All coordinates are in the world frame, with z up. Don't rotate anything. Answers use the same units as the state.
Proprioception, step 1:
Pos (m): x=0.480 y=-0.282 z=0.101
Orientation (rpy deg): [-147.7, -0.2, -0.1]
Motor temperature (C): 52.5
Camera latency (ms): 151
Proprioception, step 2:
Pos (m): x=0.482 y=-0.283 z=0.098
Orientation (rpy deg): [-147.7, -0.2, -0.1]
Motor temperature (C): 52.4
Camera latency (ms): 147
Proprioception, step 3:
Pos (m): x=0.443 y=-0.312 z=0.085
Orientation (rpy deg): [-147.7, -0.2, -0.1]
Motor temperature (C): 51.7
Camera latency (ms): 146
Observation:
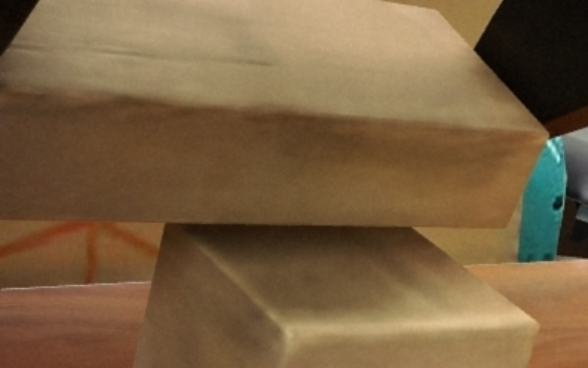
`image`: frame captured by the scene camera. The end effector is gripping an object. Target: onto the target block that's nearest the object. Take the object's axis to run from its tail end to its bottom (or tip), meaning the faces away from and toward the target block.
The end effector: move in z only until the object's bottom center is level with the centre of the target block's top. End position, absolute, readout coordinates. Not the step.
x=0.443 y=-0.312 z=0.079

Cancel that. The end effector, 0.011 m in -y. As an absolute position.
x=0.443 y=-0.323 z=0.085
